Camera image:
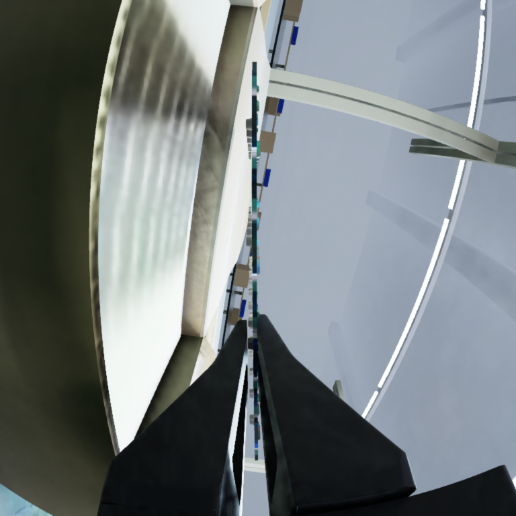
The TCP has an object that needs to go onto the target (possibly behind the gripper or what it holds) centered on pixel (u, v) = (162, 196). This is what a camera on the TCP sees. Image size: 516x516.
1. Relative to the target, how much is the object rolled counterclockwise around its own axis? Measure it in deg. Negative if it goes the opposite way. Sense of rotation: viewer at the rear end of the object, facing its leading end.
-7
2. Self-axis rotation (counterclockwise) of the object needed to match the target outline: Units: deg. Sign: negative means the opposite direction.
7
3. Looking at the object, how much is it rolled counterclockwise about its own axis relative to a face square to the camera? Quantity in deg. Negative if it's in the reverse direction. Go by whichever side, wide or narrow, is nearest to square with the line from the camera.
13
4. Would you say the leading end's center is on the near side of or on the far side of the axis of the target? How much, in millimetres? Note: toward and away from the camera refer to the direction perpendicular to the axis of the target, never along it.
Far side, 7.8 mm
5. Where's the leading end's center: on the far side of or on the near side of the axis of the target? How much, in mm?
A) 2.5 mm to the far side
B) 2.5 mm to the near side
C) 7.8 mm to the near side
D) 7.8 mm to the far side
D
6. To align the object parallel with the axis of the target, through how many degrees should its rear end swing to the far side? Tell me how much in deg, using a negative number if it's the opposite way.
-1
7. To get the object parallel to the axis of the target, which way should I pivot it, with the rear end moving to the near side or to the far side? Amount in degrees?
Near side, 1°
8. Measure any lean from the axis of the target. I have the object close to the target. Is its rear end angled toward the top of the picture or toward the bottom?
Top
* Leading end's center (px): (248, 253)
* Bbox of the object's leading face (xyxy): [245, 118, 249, 424]
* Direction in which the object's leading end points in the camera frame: [-1.00, 0.01, -0.03]
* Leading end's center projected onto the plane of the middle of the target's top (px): (160, 237)
